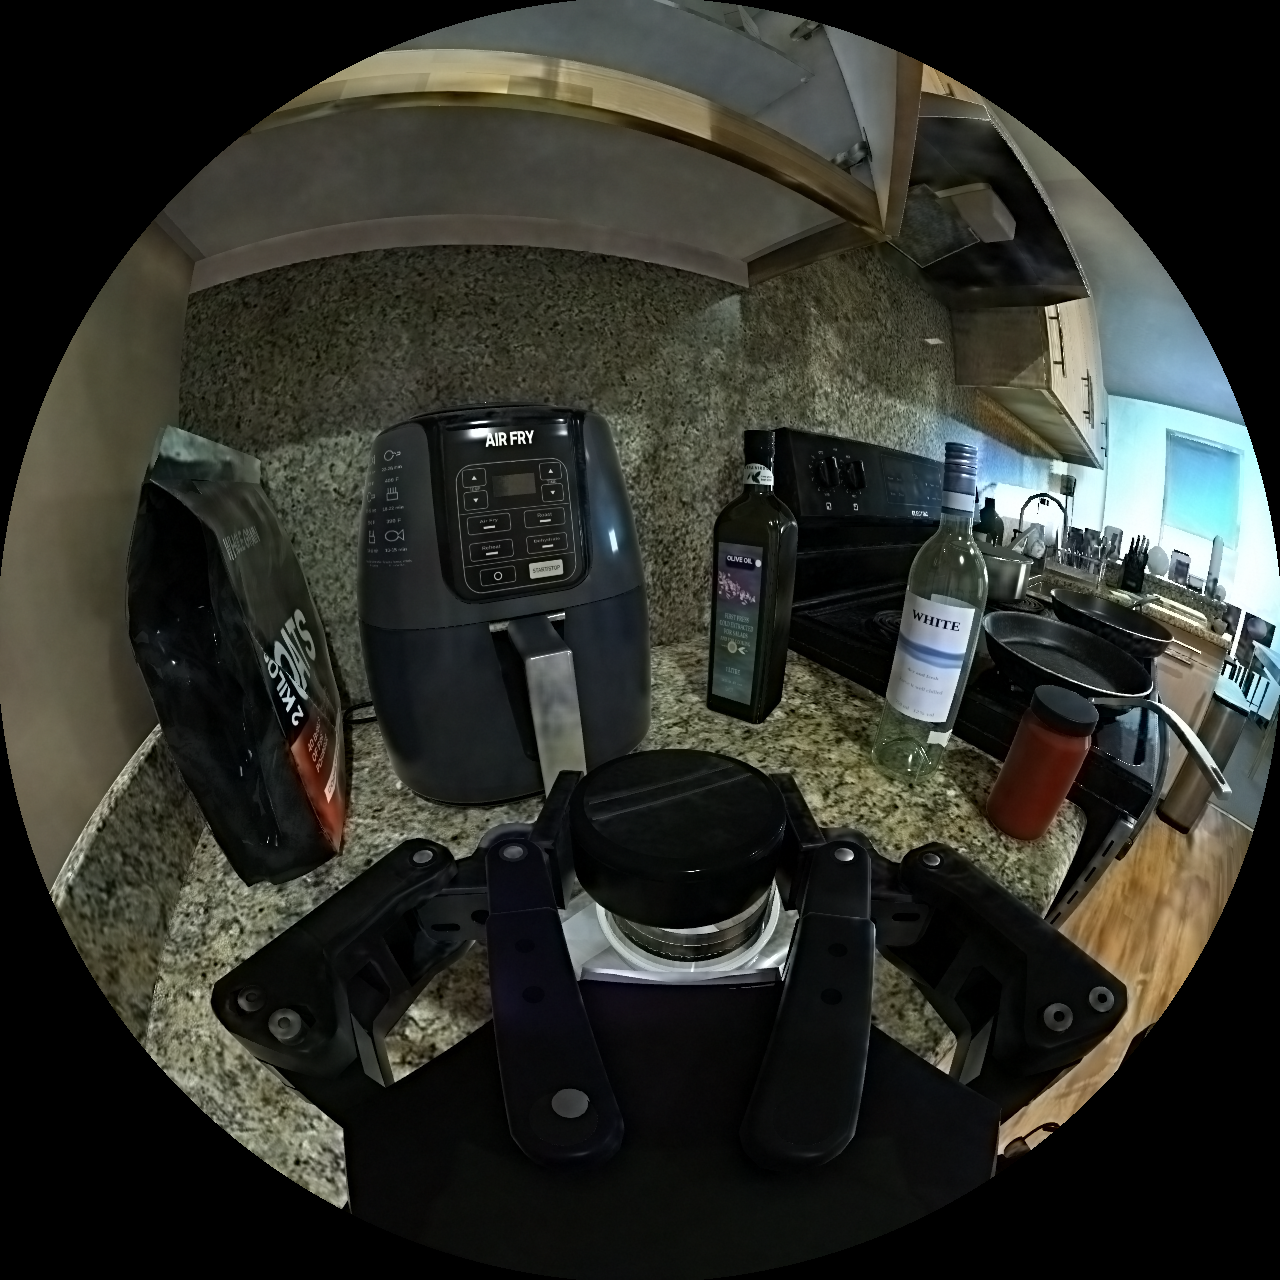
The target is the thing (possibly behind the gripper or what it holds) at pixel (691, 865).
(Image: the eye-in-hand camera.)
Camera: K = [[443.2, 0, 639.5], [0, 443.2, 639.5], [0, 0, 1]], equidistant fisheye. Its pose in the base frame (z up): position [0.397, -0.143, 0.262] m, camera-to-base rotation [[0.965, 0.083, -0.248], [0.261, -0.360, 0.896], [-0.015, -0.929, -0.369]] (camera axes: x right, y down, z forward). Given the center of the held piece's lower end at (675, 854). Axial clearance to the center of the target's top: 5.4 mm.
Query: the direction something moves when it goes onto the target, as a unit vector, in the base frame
[0.00, 0.00, -1.00]
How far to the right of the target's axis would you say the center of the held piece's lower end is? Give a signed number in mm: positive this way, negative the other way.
-4.7
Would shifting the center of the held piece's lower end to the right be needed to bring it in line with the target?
yes
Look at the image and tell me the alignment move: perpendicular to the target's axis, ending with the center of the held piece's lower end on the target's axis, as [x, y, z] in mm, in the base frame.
[4.6, 1.2, 0.0]
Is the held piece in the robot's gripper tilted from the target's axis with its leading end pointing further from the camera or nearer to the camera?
nearer
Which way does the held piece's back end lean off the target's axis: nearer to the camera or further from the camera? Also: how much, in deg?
8° further
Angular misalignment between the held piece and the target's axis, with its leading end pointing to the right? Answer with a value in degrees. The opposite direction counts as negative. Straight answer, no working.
1
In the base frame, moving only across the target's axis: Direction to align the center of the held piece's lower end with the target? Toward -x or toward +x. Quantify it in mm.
4.6 mm +x
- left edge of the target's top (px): (604, 858)
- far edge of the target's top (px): (694, 807)
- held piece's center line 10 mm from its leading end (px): (676, 826)
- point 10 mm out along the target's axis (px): (693, 842)
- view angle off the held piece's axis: 49°
